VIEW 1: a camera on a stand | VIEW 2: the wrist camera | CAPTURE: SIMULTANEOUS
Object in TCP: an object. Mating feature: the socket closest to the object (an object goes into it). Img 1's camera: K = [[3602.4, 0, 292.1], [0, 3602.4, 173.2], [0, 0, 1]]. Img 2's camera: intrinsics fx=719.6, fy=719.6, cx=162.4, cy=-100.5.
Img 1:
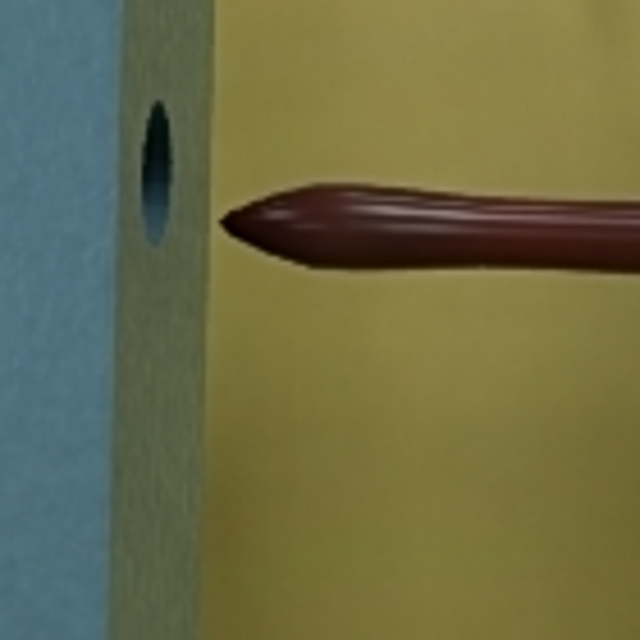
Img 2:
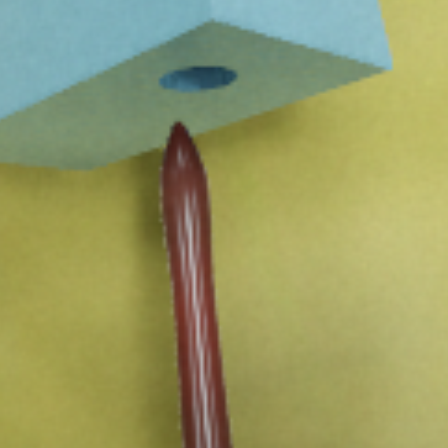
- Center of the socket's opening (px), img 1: (157, 173)
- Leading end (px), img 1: (217, 222)
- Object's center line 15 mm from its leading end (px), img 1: (448, 231)
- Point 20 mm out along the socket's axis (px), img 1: (462, 182)
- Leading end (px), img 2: (178, 119)
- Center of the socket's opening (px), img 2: (198, 79)
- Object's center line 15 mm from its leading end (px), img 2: (190, 258)
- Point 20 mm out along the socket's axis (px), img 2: (214, 263)
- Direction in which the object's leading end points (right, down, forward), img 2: [-0.08, -0.86, 0.50]
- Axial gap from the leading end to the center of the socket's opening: 4 mm
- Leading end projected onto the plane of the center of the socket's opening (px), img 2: (175, 84)
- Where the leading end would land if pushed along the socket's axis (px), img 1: (152, 220)
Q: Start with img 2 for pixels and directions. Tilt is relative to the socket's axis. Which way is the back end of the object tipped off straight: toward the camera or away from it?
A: The back end is tipped away from the camera.
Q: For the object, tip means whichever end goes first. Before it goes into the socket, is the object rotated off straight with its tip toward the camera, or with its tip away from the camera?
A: It's rotated with its tip toward the camera.
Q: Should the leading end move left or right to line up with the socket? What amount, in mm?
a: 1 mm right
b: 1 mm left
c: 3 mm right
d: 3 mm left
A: c
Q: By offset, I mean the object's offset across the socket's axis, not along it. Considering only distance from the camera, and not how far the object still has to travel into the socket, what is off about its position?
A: It is too far from the camera
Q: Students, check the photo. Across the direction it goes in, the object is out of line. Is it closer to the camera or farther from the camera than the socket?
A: Farther
